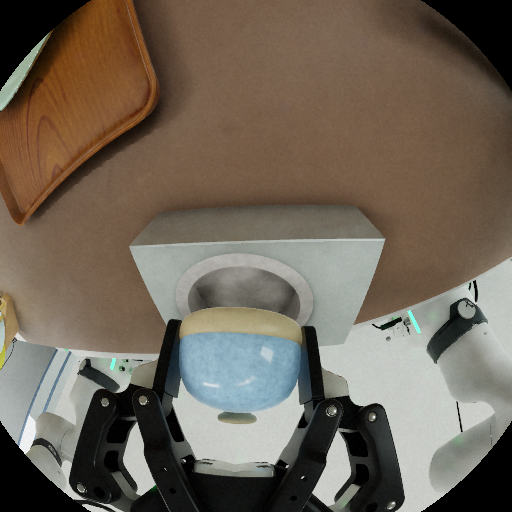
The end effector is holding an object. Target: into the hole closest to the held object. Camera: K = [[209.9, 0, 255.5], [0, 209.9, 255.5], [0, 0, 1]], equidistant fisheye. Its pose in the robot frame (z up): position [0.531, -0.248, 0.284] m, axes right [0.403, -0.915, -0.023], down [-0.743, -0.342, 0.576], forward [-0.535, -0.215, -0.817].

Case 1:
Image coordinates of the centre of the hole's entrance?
[243, 310]
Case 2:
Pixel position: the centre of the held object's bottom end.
[241, 328]
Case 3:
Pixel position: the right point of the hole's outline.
[298, 314]
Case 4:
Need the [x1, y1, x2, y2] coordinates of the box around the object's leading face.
[183, 305, 299, 342]
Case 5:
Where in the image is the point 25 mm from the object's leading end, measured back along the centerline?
[239, 373]
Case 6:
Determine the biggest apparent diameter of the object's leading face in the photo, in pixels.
115
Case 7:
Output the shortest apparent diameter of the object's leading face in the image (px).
36
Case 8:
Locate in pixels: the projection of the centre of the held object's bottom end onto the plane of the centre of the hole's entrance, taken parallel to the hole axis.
[242, 311]
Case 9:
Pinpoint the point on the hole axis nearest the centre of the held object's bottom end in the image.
[241, 328]
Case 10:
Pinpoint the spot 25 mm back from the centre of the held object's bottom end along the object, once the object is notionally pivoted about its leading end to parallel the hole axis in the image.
[237, 369]
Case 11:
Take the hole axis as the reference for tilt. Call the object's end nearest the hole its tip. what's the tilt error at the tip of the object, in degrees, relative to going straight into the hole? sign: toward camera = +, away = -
+17°
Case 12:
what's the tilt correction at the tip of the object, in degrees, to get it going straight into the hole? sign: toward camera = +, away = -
-17°
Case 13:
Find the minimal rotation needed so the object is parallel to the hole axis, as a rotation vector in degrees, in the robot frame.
[-7, 16, 0]
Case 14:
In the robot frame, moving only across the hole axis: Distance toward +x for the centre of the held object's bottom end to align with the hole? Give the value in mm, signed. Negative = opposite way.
0.3
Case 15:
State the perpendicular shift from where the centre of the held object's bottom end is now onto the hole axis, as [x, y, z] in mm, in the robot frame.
[0.3, -0.3, 0.0]
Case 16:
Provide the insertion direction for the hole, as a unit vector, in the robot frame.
[0.00, 0.00, -1.00]
